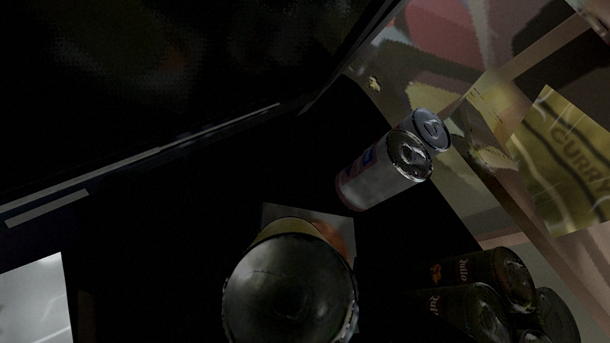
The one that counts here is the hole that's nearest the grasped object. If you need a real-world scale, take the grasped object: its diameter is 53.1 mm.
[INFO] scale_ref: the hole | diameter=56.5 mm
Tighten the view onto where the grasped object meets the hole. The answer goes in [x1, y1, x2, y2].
[130, 3, 470, 343]
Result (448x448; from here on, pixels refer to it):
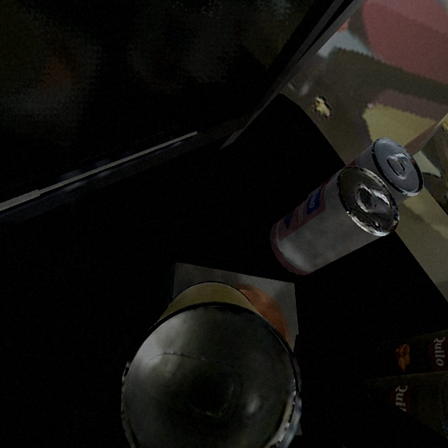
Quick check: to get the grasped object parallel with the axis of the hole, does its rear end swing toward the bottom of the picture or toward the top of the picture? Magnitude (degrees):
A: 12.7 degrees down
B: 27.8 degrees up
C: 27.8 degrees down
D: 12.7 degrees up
D
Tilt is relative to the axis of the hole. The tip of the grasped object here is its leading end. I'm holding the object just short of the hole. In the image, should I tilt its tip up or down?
Down
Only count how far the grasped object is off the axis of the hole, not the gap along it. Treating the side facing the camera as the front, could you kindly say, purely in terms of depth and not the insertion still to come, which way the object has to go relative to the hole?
Toward the back
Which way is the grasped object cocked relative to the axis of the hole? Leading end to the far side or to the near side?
far side
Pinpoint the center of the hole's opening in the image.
(248, 333)
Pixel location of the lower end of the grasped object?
(210, 330)
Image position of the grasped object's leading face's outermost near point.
(162, 343)
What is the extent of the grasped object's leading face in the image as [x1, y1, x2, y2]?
[161, 281, 258, 380]
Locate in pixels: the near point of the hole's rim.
(210, 349)
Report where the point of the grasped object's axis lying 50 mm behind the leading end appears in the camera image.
(211, 357)
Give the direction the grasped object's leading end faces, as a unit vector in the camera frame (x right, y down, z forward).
[-0.06, 0.10, 0.99]
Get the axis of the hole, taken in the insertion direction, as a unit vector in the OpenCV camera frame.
[-0.44, 0.43, 0.78]
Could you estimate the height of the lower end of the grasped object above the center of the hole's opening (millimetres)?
19.9 mm
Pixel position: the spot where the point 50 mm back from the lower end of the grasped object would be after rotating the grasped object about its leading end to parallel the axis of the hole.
(257, 308)
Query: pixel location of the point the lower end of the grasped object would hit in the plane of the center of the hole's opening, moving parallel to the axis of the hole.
(197, 336)
